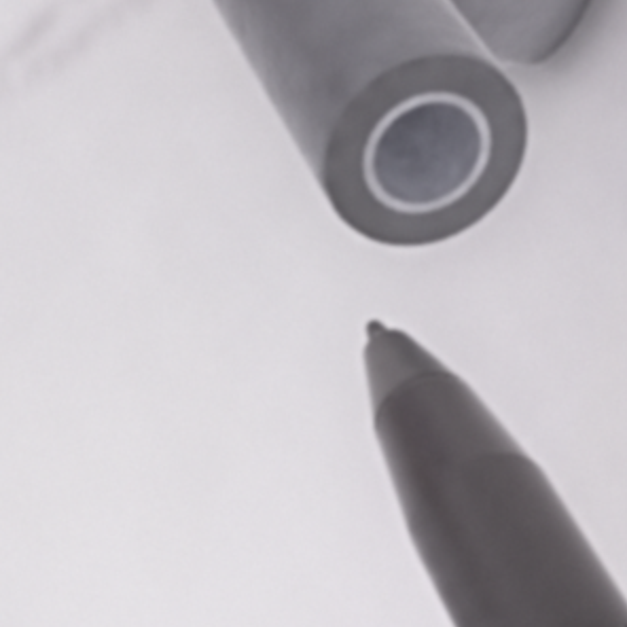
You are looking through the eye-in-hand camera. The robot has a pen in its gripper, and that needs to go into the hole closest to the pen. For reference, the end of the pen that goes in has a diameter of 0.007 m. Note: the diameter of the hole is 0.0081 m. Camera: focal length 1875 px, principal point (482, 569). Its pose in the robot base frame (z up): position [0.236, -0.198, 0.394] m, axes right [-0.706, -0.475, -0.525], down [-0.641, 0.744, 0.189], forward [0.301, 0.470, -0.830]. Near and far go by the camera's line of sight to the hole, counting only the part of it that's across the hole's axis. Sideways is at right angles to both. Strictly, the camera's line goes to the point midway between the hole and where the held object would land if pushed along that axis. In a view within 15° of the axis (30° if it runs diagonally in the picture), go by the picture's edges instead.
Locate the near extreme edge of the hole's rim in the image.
(403, 112)

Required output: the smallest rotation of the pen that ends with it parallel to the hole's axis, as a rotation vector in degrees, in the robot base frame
[-1, -3, -2]

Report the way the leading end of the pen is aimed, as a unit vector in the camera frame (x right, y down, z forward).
[-0.34, -0.61, 0.71]

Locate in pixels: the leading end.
(371, 324)

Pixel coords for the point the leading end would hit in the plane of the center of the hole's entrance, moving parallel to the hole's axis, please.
(322, 236)

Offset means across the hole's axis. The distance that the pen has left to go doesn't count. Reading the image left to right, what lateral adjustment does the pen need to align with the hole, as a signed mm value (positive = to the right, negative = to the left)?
+9 mm

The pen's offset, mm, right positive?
-9 mm

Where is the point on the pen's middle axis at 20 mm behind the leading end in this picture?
(471, 496)

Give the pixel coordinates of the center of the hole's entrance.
(427, 153)

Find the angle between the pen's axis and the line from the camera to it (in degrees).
36

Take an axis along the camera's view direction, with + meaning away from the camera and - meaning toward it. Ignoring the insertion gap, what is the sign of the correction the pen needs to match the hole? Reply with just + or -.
-

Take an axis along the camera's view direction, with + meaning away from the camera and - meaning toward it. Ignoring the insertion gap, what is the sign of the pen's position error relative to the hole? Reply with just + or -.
+

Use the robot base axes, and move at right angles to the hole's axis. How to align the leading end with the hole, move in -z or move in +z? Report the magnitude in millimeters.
4 mm -z

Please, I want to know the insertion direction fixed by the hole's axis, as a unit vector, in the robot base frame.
[0.87, 0.00, -0.49]

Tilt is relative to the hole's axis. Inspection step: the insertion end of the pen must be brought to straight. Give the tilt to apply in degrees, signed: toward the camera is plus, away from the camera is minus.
3°

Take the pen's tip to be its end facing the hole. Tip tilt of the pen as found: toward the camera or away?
As found, the tip is tilted 3° away from the camera.

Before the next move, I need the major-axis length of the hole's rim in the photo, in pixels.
115

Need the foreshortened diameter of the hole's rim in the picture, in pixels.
93
